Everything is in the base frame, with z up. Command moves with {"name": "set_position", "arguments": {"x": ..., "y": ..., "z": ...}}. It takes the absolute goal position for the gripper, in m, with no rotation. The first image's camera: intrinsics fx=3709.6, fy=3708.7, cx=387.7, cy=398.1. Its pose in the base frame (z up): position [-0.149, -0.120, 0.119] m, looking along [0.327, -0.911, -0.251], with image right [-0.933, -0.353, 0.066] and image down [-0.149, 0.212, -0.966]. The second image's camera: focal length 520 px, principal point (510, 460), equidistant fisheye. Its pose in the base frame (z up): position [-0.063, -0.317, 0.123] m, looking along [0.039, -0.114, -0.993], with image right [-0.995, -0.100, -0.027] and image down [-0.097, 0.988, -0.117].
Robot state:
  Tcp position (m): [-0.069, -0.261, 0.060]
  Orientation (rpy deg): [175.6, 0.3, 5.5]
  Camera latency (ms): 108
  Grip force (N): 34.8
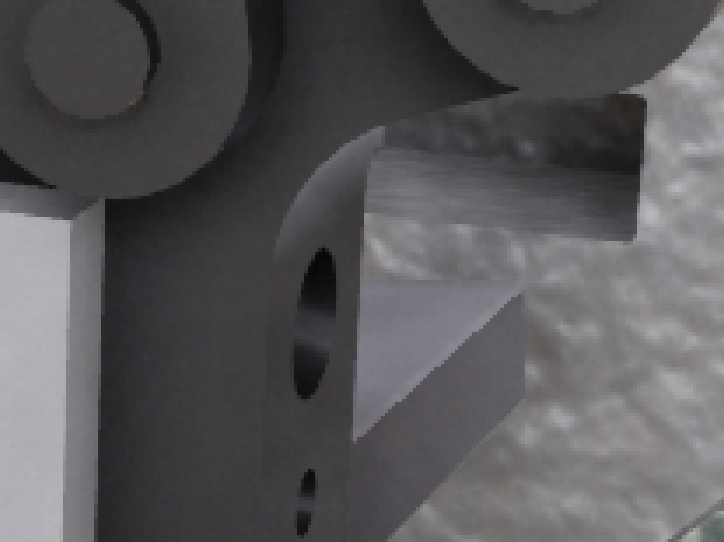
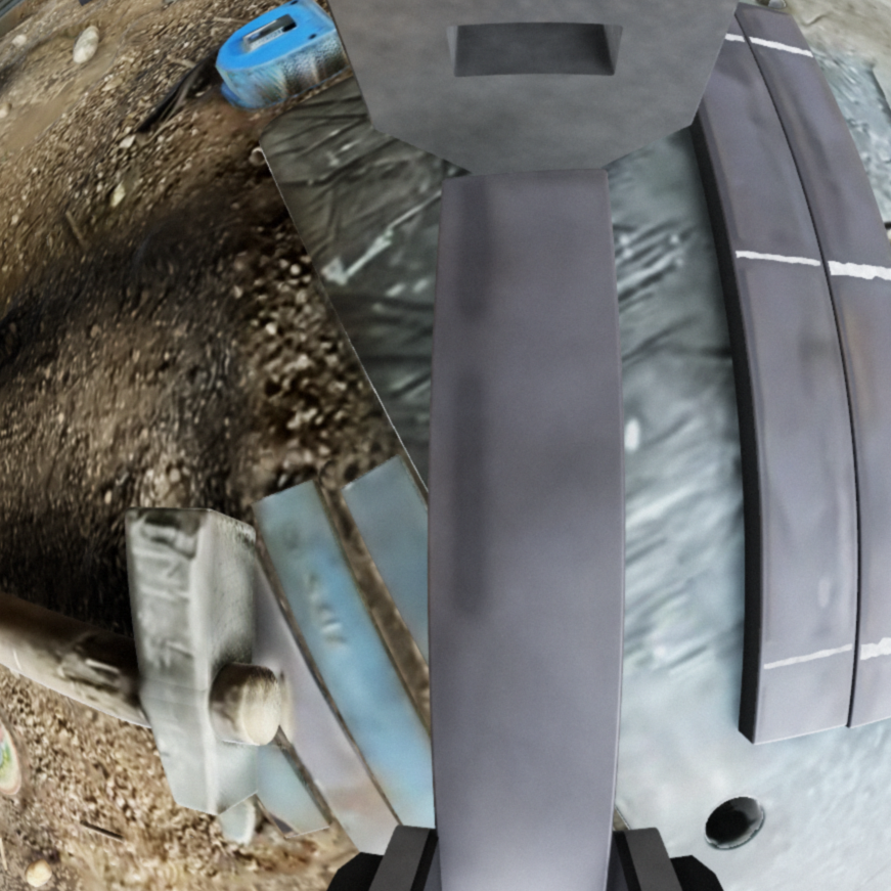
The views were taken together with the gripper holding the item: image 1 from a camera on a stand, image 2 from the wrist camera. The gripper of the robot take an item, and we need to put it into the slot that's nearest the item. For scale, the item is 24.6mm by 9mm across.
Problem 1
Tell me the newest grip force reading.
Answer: 34.8 N
